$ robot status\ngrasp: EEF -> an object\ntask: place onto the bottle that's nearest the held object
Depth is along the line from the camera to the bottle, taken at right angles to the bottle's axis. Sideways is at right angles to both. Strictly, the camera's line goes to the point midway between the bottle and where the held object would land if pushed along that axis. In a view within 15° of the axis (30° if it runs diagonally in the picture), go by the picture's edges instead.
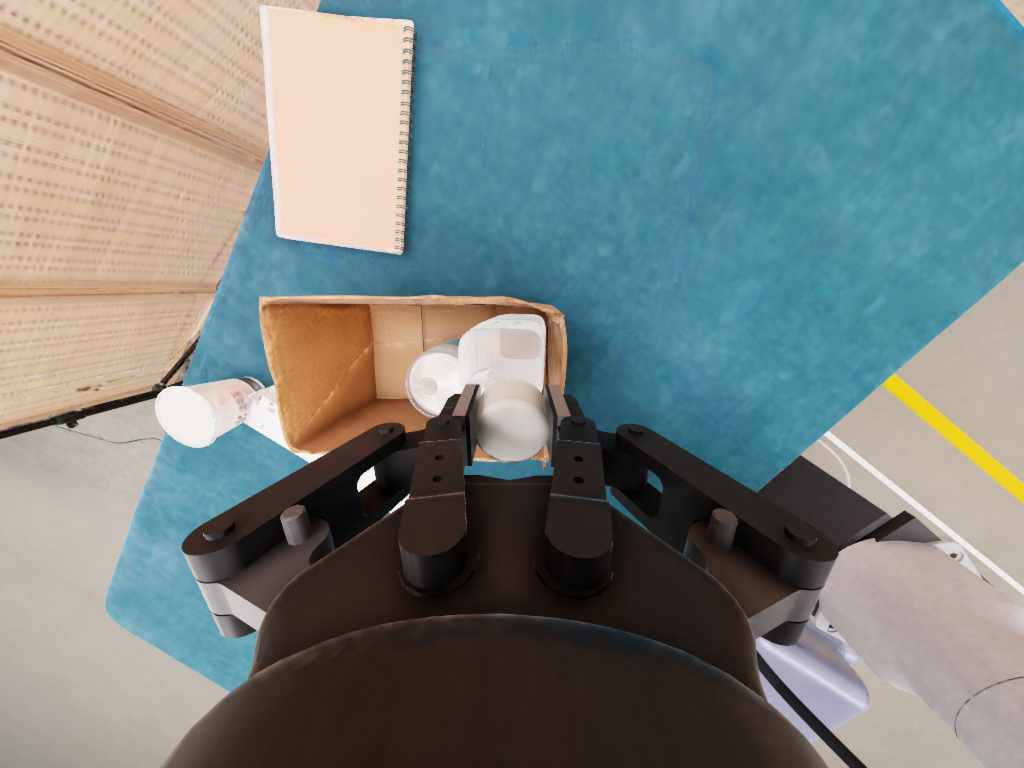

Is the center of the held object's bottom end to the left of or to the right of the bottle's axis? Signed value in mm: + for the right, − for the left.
13

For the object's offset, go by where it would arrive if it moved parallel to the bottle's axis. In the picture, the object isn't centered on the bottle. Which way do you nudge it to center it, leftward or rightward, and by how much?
Leftward, 13 mm

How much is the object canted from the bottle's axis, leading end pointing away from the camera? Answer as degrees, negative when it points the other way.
-6.2

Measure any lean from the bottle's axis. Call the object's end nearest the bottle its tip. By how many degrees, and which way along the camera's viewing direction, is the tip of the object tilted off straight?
6.2° toward the camera

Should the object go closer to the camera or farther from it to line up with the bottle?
Farther

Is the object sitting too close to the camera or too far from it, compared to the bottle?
Too close

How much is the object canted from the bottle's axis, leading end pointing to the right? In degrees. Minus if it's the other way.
-8.7

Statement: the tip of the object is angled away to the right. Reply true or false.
false

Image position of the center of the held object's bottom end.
(512,409)

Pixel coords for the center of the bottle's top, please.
(486,400)

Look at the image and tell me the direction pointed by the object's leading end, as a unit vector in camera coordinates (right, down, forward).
[0.02, -0.43, 0.90]

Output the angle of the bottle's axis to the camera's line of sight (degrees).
22.1°

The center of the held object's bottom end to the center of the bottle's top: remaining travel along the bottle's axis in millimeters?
14 mm

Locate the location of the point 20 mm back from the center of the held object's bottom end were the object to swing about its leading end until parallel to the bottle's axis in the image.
(506,426)

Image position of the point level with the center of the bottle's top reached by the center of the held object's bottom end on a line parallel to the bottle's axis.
(515,400)
